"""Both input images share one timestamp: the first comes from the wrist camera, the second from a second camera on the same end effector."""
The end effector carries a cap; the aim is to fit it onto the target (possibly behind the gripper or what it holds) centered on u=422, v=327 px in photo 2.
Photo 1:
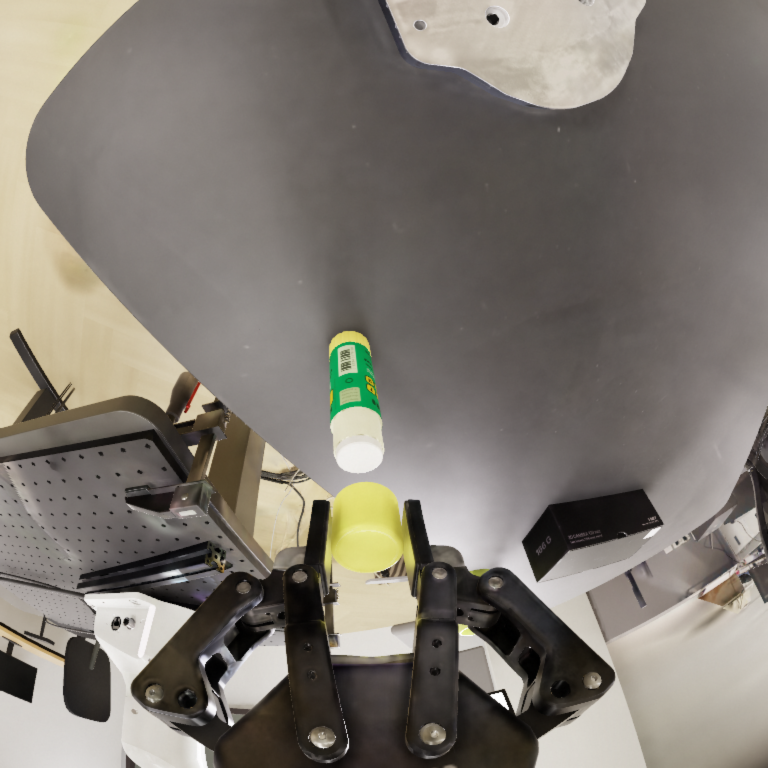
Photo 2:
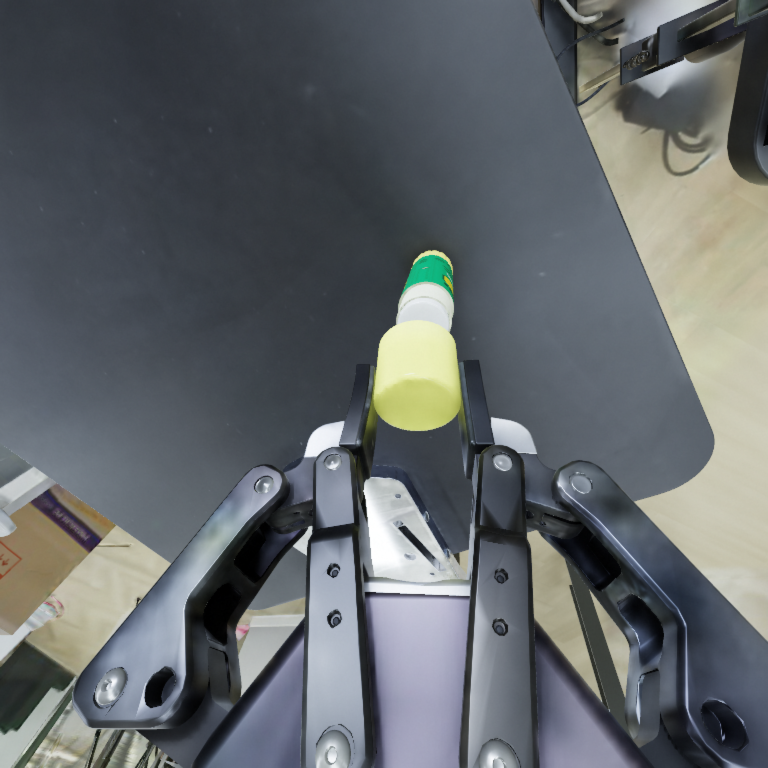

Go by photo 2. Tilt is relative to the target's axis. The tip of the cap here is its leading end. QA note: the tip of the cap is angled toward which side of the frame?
Left
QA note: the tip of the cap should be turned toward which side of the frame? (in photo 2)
Right
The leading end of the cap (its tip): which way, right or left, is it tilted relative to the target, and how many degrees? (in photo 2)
Left, 6°
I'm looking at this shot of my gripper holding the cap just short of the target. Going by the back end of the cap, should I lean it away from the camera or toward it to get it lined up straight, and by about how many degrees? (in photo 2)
Toward the camera, 15°
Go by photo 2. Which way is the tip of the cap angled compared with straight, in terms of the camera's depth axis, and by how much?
Toward the camera, 15°
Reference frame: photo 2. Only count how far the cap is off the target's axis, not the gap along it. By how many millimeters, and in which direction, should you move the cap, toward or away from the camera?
1.5 mm away from the camera
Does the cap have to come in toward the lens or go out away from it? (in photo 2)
out
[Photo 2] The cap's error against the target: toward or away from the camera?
Toward
